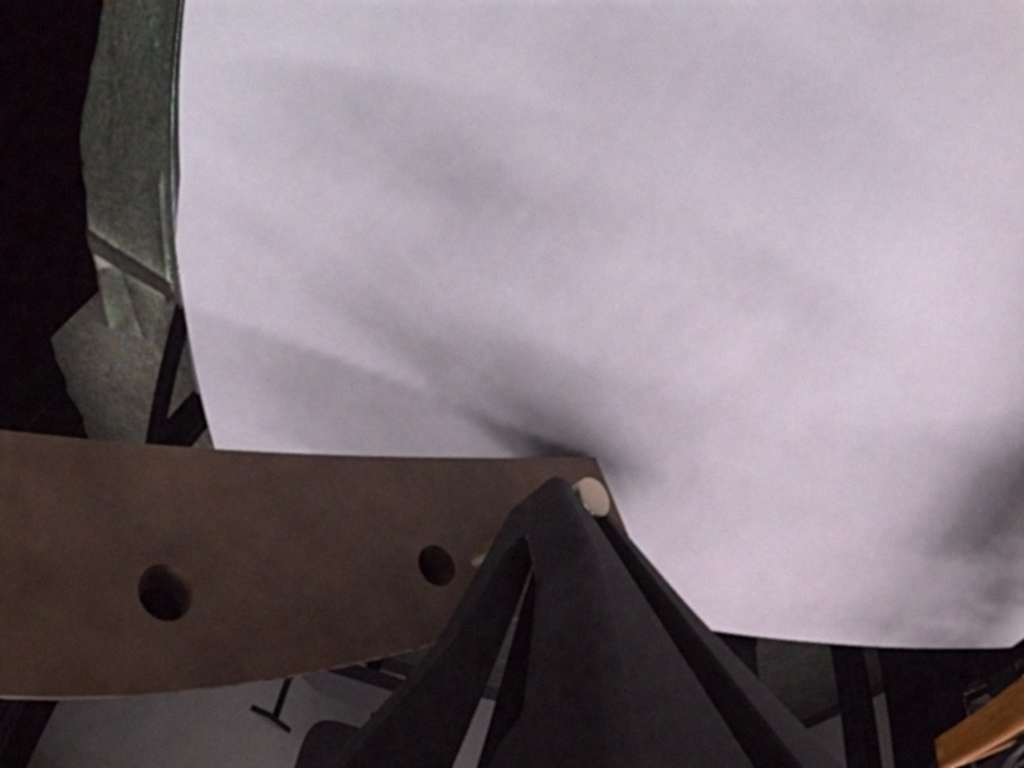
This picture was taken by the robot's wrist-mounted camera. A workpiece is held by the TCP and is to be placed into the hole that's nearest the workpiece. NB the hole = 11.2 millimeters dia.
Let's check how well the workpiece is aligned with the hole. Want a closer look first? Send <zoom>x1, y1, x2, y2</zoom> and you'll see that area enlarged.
<zoom>390, 520, 510, 640</zoom>
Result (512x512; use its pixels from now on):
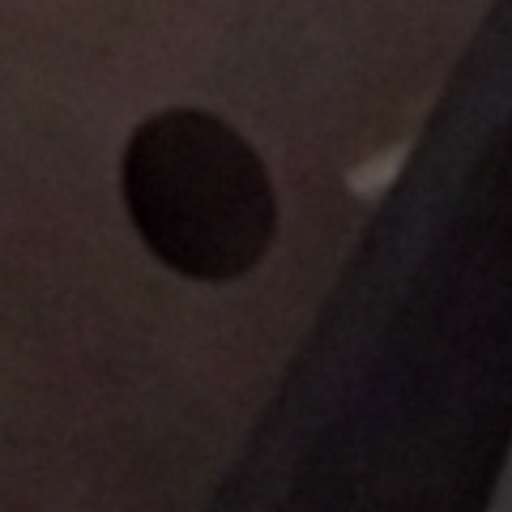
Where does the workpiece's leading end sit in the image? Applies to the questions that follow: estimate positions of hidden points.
(374, 164)
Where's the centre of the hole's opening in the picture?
(200, 194)
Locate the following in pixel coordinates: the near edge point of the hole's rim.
(132, 226)
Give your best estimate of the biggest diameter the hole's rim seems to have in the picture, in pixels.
186
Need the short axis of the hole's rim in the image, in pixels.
144
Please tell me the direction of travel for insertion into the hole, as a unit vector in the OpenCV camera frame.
[-0.65, 0.54, 0.54]
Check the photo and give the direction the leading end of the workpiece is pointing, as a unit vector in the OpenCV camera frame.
[-0.59, 0.53, 0.61]
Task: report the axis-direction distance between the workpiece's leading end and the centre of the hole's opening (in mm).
11.7
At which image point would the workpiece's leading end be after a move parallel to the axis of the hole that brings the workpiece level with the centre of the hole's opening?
(257, 221)
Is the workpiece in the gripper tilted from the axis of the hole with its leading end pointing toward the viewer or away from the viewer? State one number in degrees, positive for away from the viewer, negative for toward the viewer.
5.5
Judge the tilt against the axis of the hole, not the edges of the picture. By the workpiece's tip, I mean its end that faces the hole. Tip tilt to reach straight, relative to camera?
5.5° toward the camera.
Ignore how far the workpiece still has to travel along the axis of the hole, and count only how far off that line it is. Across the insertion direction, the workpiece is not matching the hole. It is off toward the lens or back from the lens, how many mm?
Back from the lens, 2.9 mm.
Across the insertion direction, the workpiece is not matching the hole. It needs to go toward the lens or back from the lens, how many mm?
Toward the lens, 2.9 mm.
